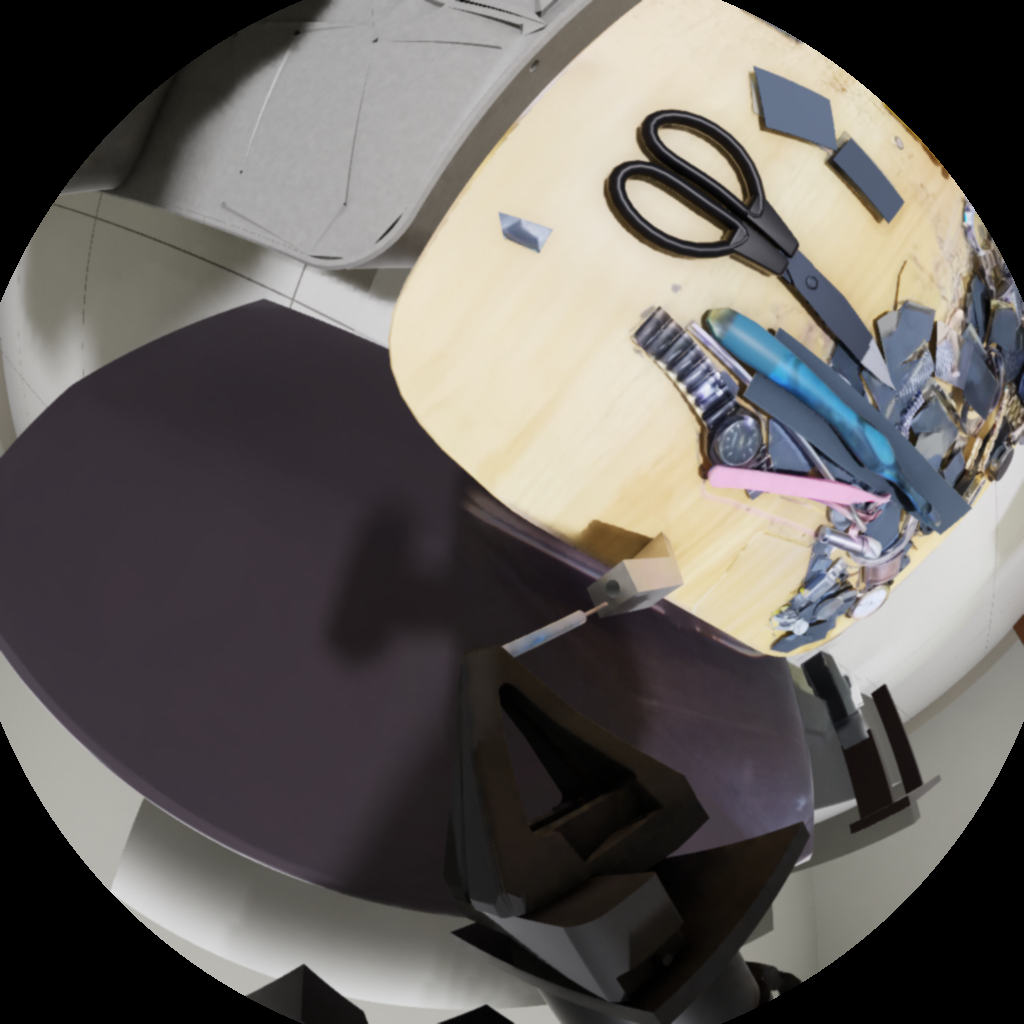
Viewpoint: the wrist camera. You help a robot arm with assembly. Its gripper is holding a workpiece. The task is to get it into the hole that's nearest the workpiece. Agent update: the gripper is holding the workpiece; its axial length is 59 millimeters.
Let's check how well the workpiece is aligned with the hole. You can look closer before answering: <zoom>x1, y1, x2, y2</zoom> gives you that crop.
<zoom>510, 540, 640, 670</zoom>
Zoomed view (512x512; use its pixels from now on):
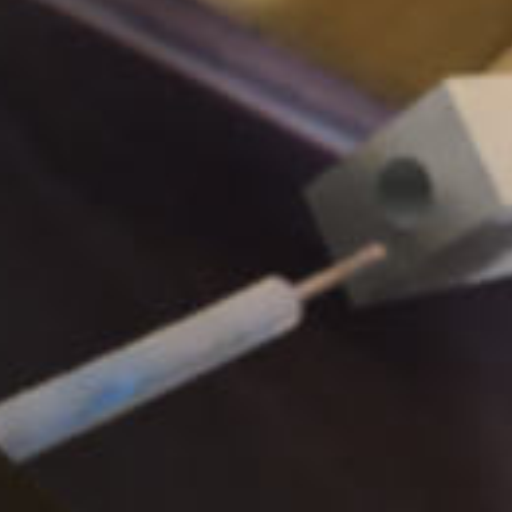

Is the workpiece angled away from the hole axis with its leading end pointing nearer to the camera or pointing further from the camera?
nearer

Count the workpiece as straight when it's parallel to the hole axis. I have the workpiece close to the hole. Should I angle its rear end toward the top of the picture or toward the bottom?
Top

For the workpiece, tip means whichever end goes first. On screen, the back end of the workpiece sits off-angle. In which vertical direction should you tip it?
Up

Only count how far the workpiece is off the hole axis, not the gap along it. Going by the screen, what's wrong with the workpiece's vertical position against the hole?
It's low

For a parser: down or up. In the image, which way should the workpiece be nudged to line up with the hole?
up

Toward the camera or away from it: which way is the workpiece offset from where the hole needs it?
Toward

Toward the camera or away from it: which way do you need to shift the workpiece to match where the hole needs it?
Away
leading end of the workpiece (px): (380, 251)
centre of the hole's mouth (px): (403, 191)
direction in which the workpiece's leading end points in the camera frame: [0.82, -0.20, 0.53]
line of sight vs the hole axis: 39.1°
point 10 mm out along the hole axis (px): (345, 199)
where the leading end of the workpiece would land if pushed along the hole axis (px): (436, 241)
